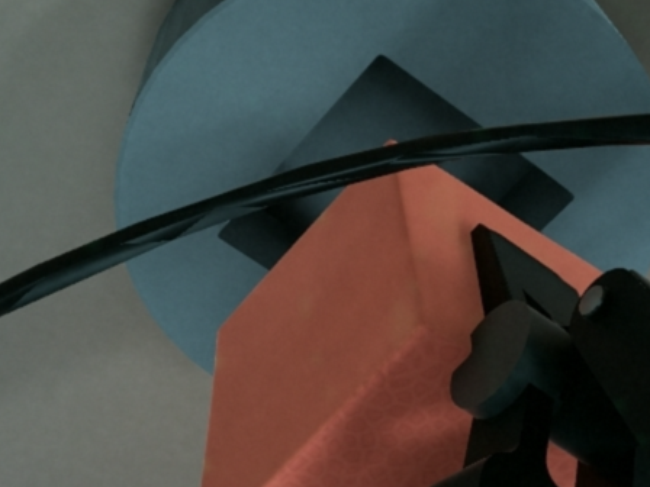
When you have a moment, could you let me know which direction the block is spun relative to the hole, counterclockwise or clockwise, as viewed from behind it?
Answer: Counterclockwise
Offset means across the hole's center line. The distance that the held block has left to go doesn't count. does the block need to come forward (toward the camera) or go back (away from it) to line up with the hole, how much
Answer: forward, 4.1 mm
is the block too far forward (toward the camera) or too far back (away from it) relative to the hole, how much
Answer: too far back, 4.1 mm
